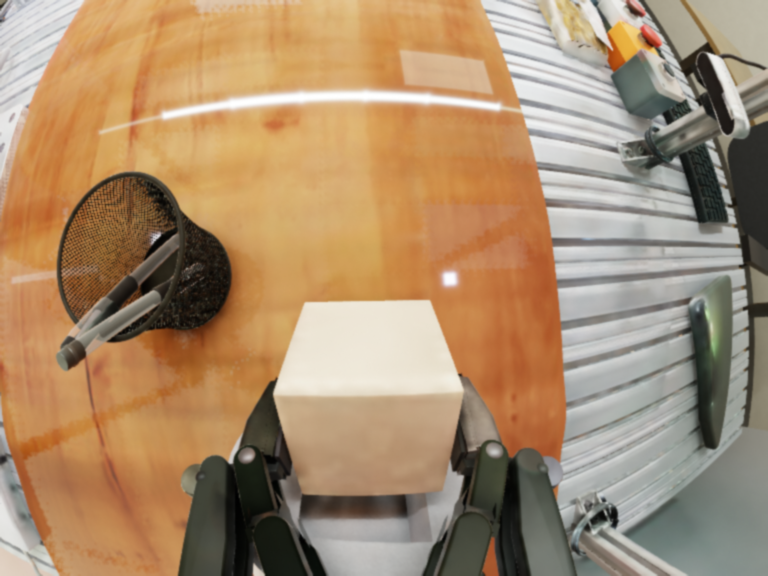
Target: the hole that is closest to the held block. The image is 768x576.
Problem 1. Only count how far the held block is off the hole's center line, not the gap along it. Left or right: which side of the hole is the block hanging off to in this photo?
left

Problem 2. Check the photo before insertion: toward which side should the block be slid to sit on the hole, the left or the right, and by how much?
The right, 4.1 mm

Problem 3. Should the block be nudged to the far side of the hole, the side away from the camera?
No

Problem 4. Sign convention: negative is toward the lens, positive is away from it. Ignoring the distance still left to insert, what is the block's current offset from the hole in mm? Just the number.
12.2

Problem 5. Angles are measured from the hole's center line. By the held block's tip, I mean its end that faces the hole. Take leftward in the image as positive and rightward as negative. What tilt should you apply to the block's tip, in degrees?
13°
